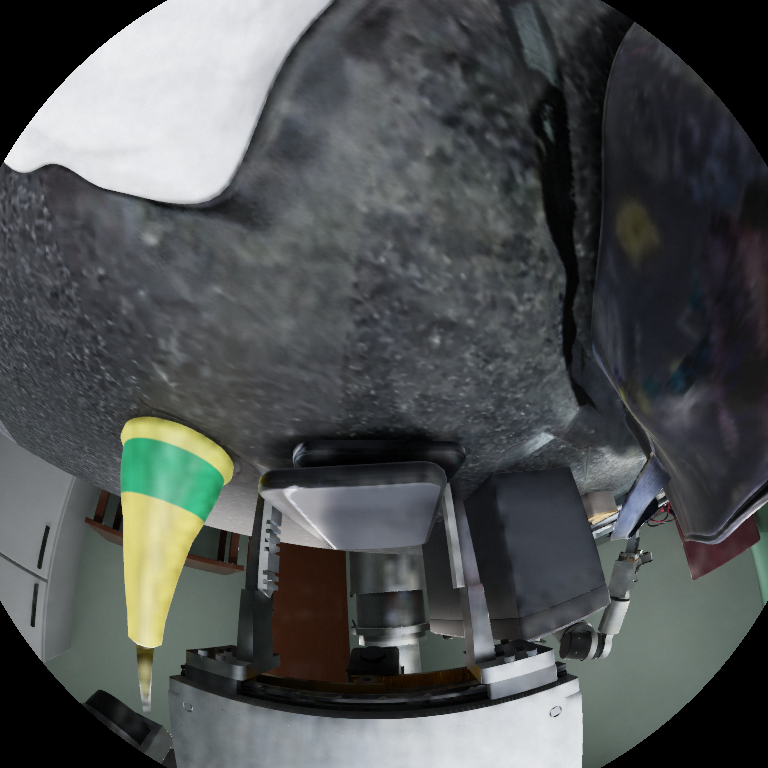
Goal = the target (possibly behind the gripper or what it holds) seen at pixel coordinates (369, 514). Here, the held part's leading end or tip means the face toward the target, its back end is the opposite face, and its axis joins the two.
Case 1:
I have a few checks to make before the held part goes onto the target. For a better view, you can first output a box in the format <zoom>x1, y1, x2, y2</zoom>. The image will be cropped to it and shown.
<zoom>200, 300, 550, 650</zoom>
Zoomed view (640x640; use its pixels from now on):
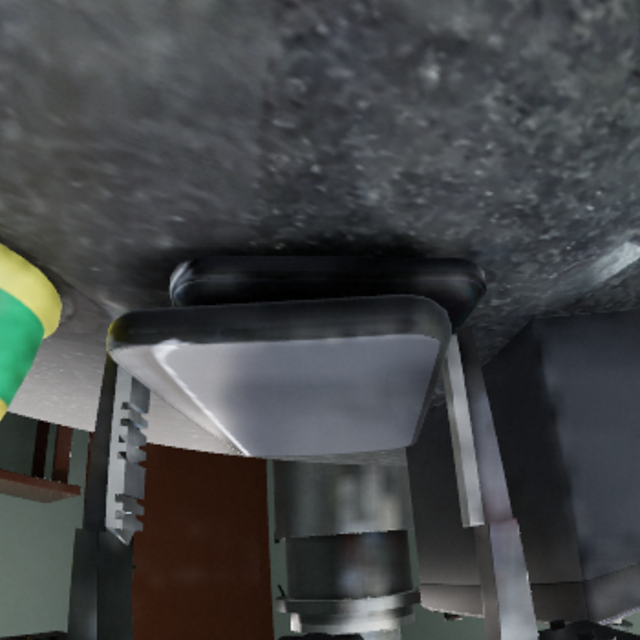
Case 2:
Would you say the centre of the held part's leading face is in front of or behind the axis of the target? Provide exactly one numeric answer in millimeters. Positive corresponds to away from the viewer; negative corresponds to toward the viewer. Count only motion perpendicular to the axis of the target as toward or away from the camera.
-12.6
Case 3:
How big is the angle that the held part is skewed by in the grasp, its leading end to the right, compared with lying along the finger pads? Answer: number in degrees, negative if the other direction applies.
0
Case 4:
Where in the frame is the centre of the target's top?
(309, 392)
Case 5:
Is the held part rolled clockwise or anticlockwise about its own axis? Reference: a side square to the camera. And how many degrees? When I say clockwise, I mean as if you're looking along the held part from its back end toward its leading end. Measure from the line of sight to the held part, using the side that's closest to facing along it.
Anticlockwise, 6°
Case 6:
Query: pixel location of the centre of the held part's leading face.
(306, 392)
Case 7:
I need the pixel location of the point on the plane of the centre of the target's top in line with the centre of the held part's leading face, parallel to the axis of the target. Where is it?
(306, 380)
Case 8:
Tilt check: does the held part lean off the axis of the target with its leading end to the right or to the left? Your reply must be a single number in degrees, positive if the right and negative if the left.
1
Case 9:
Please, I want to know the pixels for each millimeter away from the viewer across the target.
0.9
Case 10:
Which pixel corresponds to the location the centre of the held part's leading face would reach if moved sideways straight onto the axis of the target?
(309, 403)
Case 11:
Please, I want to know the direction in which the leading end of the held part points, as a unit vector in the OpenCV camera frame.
[-0.05, -0.77, 0.64]
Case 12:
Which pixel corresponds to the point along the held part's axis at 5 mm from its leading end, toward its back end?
(307, 408)
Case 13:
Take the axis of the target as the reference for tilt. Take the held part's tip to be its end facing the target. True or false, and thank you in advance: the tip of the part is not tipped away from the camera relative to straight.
True
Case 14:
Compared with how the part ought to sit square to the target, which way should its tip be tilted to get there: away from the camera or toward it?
Away from the camera
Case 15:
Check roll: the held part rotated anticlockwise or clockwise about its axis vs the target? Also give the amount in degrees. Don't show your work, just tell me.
Anticlockwise, 12°
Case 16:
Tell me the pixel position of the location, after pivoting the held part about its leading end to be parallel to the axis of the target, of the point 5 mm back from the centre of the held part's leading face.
(307, 408)
